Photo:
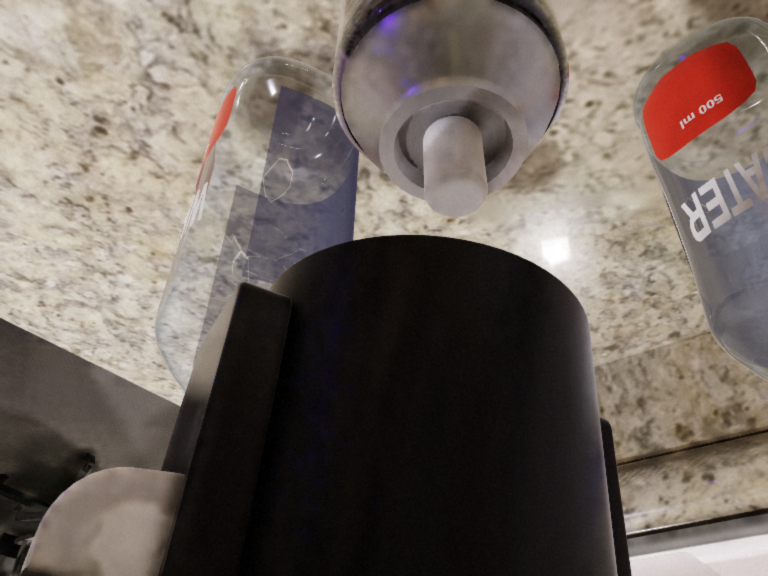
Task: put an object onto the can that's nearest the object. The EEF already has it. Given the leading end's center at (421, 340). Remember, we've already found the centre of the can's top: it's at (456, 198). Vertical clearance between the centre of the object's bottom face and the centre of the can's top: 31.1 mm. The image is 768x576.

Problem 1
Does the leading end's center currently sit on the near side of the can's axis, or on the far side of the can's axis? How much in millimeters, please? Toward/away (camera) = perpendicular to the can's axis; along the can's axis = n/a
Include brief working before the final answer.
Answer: Leading end at (421, 340), can at (456, 198)
Gap along the axis ≈ 31.1 mm
Pushed straight on, it lands at (418, 203)
Its miss has a component of 3.8 px to the far side
Scale that way ≈ 3.82 px/mm
Offset = 3.8 / 3.82 = 1.0 mm
So: 1.0 mm to the far side
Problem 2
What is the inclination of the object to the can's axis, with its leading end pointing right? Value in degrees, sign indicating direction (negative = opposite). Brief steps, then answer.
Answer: Leading end at (421, 340)
30 mm back along its center line: (408, 532)
If it were straight, that would be at (425, 531)
The difference has a component of 16.9 px left
At about 7.58 px/mm, that's 16.9 / 7.58 = 2.2 mm
Its tail end leans asin(2.2 / 30) = 4° that way, so its leading end points right
So: 4
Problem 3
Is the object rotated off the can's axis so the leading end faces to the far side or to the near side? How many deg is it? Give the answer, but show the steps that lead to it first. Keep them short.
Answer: Leading end at (421, 340)
30 mm back along its center line: (408, 532)
If it were straight, that would be at (425, 531)
The difference has a component of 1.5 px to the far side
At about 2.45 px/mm, that's 1.5 / 2.45 = 0.6 mm
Its tail end leans asin(0.6 / 30) = 1° that way, so its leading end points to the near side
So: 1 deg to the near side
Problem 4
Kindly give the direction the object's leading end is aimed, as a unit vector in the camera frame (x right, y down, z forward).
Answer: [0.09, -0.80, 0.59]
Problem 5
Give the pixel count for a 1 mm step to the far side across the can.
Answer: 3.9
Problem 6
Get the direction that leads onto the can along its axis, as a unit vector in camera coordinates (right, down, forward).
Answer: [0.02, -0.79, 0.62]
